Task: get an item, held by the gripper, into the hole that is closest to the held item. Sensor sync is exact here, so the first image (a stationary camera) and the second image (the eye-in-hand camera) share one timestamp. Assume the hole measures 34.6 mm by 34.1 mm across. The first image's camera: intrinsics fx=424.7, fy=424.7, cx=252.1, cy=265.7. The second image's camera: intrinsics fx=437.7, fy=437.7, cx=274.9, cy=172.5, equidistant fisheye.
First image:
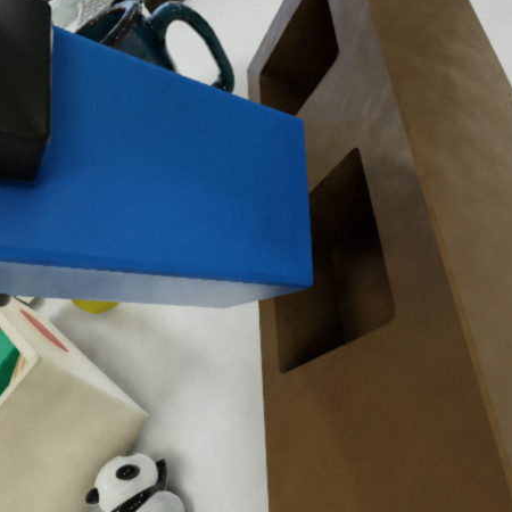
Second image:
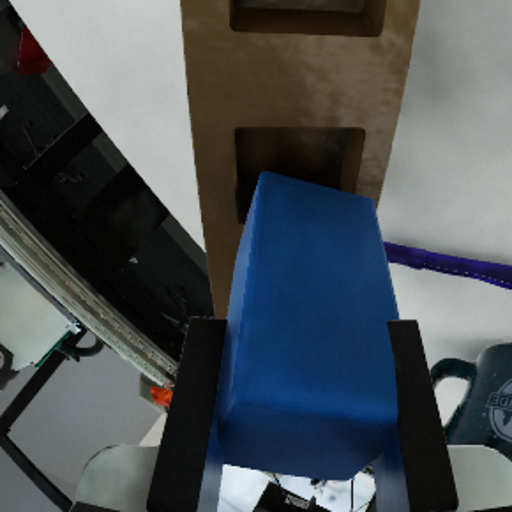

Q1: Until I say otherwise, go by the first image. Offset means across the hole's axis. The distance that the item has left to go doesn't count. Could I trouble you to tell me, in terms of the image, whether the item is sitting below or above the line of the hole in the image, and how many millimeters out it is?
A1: Above, 5.6 mm
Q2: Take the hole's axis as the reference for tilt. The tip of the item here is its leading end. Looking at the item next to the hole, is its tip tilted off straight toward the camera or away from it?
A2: Its tip is tilted off away from the camera.
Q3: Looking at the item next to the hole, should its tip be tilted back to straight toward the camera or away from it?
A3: Its tip should be tilted back toward the camera.
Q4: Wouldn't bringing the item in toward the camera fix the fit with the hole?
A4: Yes
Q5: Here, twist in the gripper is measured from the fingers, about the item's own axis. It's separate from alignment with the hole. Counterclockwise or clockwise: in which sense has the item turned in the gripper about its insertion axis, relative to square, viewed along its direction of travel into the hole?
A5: Clockwise
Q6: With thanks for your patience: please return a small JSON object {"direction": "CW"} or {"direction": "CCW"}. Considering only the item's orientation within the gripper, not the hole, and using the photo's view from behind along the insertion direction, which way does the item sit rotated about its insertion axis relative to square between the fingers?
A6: {"direction": "CW"}
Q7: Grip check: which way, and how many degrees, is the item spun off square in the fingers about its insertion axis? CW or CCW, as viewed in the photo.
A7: CW 15°
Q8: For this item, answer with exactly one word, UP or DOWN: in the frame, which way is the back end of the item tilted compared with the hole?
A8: DOWN
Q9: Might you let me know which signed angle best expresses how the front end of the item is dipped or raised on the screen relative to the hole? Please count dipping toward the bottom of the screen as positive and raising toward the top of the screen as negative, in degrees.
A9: -3°
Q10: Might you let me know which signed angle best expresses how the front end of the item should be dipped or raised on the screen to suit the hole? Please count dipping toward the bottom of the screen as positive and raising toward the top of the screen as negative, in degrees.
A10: +3°
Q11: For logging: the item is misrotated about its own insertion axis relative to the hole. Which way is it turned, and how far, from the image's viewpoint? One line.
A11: clockwise 14 degrees
